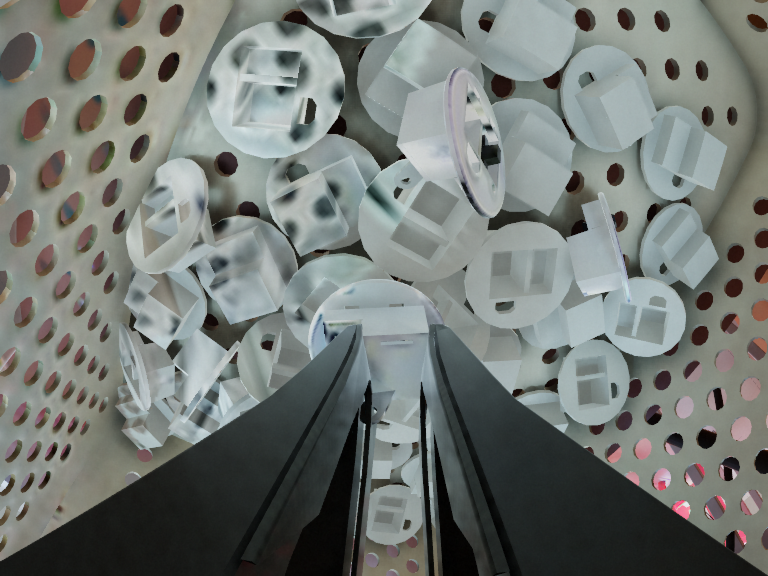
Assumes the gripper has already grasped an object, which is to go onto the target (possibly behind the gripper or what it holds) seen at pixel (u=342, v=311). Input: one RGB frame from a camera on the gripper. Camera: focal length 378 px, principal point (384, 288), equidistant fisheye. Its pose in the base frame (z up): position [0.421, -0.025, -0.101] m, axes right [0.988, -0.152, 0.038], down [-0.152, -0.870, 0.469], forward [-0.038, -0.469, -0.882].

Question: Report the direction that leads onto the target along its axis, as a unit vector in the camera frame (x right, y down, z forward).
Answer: [-0.04, -0.47, 0.88]

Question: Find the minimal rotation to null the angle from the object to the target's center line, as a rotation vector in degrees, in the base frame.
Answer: [8, -1, 0]

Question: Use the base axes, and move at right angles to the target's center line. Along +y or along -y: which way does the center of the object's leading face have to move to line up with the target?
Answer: +y

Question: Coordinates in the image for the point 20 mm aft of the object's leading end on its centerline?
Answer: (378, 389)

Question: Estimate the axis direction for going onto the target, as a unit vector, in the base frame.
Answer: [0.00, 0.00, -1.00]

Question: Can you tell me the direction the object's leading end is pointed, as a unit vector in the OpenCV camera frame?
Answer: [-0.03, -0.35, 0.94]

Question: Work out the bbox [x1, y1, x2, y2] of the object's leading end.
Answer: [310, 277, 444, 395]

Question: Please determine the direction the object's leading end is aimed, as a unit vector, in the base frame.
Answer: [-0.01, -0.13, -0.99]

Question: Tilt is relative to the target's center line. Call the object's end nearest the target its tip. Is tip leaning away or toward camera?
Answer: away

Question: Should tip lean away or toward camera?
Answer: toward

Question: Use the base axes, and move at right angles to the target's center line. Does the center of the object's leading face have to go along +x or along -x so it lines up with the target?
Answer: -x

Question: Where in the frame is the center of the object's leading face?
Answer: (377, 341)

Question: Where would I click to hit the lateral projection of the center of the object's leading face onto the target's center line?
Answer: (338, 341)

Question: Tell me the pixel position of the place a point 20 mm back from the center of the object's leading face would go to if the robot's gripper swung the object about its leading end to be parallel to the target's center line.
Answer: (380, 399)

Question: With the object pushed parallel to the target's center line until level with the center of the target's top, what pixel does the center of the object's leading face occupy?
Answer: (376, 311)
